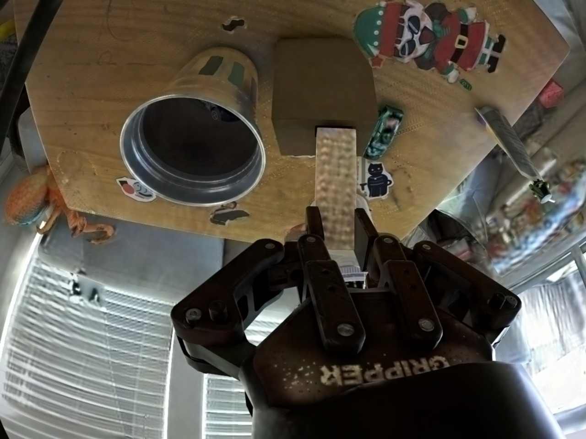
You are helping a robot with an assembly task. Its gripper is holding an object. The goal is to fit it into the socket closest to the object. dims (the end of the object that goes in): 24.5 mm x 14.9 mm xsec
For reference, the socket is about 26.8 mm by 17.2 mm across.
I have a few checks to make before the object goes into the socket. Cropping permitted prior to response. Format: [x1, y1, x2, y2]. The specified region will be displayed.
[230, 60, 440, 270]
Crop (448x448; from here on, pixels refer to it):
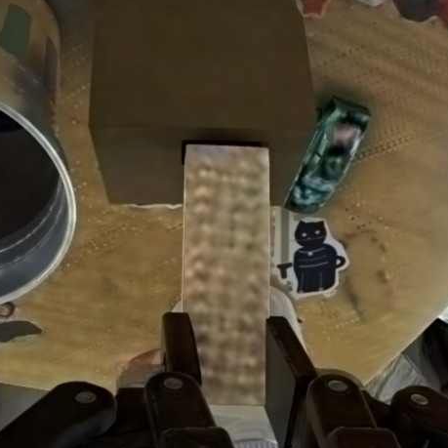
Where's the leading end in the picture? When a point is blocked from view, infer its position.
(225, 153)
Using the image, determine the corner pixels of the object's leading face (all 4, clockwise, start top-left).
(185, 143), (268, 147), (261, 163), (184, 160)
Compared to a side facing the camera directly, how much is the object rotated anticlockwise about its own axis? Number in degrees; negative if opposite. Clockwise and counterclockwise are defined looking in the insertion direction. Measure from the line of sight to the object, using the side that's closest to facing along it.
-5
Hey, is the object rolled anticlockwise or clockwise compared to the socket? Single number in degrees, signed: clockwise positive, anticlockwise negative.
0
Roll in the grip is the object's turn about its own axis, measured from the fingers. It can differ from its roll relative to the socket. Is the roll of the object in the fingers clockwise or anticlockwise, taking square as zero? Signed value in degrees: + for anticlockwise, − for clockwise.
5
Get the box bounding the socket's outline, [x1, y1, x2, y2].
[181, 139, 269, 166]
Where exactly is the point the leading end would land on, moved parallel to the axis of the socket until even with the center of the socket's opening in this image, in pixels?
(225, 143)
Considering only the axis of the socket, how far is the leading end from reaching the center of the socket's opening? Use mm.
4 mm
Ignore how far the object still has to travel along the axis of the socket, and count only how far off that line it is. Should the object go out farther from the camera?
Yes
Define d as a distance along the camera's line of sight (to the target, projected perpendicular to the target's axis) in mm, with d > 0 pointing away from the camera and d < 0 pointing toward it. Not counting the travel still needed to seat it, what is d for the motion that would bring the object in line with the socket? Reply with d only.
7
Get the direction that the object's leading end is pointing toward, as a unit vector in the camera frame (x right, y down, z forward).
[0.03, -1.00, 0.05]
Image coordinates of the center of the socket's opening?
(223, 153)
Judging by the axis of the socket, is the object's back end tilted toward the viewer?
no
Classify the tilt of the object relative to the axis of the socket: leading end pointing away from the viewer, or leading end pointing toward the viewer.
toward
